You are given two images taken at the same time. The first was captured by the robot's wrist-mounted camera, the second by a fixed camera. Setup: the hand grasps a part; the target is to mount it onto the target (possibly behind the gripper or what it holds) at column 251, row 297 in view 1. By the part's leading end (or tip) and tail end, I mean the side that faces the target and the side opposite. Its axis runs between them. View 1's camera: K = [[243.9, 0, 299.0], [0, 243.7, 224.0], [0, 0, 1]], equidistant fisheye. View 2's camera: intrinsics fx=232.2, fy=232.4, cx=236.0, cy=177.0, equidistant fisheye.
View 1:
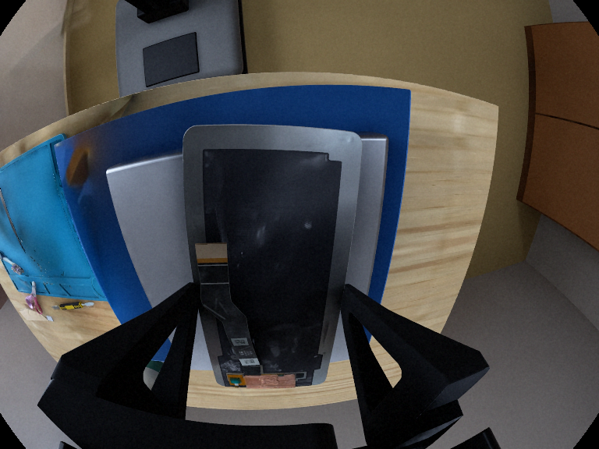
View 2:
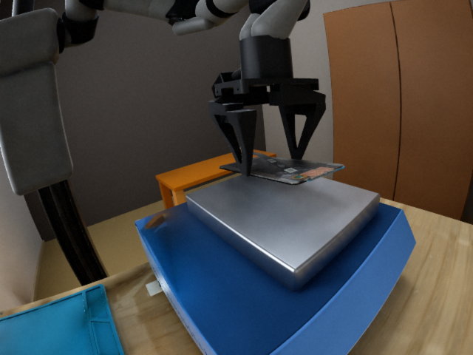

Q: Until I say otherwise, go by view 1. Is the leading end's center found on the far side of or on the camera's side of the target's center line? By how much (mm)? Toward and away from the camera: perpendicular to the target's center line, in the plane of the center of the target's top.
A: 24 mm to the camera's side
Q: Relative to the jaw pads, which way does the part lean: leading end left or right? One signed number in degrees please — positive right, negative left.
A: 0
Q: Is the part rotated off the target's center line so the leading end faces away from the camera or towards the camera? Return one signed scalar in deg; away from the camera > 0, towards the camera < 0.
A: 7
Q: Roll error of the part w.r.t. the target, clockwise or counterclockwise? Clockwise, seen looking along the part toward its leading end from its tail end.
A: clockwise
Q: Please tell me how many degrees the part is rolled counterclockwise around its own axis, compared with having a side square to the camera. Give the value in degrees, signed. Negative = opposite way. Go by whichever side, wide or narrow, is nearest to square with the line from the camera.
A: -1
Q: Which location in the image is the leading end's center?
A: (270, 296)
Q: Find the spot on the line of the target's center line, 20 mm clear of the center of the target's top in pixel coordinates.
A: (250, 321)
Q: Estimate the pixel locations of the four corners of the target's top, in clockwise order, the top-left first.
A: (101, 160), (389, 137), (352, 363), (186, 369)
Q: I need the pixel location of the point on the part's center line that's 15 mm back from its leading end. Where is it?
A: (270, 316)
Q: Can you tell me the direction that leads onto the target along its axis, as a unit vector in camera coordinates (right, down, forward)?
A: [-0.10, -0.44, 0.89]
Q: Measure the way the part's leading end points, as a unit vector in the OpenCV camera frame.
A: [-0.12, -0.32, 0.94]
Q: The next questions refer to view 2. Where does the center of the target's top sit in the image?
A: (279, 194)
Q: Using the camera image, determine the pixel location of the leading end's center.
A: (273, 167)
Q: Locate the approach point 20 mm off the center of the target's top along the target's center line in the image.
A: (278, 178)
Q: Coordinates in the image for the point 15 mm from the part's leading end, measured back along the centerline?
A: (271, 155)
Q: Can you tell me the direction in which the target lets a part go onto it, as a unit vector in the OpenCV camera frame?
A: [0.11, 0.93, 0.34]
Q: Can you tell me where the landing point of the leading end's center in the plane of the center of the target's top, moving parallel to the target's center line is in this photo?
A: (274, 186)
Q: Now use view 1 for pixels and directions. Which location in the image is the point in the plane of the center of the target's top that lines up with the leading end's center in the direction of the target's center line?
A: (270, 268)
